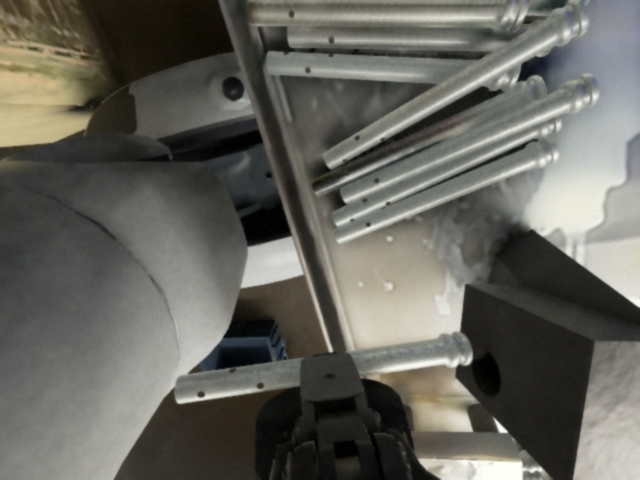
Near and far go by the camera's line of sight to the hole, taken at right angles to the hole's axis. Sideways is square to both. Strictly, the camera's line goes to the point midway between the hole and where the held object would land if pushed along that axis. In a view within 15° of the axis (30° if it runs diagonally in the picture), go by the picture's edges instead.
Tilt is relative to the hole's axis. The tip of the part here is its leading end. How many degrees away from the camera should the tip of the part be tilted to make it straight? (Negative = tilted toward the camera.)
5°
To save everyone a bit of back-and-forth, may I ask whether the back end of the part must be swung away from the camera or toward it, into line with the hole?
Toward
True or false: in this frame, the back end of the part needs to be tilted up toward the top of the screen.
True
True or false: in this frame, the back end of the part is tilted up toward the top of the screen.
False
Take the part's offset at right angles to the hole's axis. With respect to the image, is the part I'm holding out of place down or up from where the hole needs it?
up
